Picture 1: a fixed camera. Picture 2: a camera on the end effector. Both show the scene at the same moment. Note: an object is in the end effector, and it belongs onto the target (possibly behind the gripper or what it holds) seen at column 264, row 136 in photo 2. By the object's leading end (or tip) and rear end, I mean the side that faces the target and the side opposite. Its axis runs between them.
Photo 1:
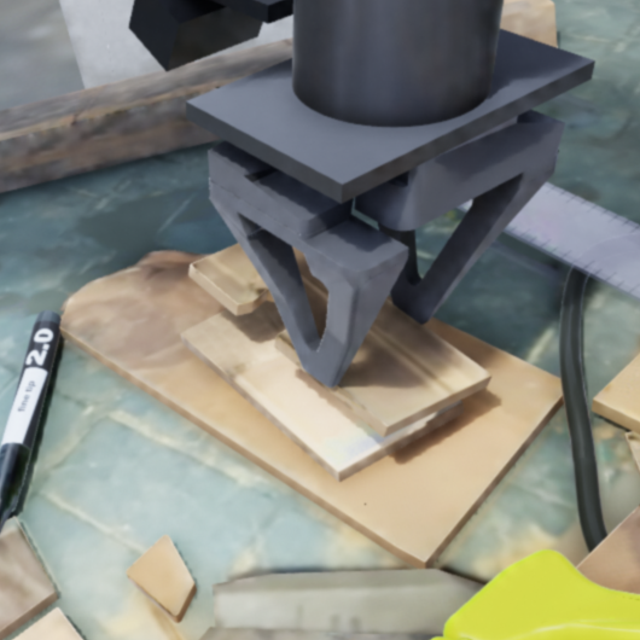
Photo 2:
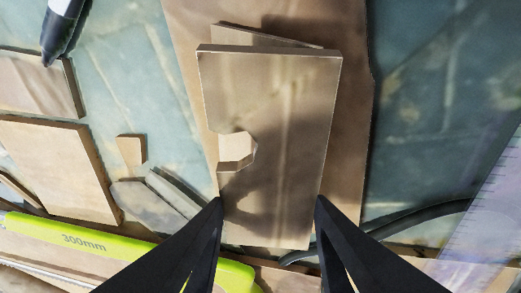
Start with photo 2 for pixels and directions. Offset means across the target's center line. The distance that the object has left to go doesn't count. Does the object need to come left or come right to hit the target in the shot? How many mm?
Left, 7 mm

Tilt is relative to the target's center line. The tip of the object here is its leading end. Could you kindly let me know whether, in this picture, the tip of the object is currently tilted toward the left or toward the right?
The tip is tilted toward the left.

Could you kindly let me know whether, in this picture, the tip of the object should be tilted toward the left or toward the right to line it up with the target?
The tip should be tilted toward the right.

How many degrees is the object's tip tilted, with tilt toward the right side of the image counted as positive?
-11.4°

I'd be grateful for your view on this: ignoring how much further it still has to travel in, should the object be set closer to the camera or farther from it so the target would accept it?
closer

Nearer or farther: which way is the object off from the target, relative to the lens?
Farther

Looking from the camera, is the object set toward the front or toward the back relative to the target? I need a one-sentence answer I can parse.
It is set toward the back.

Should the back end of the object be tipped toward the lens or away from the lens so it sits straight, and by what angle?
Toward the lens, 1.7°

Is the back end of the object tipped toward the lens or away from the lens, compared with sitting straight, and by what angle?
Away from the lens, 1.7°

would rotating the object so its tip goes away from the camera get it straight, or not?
yes
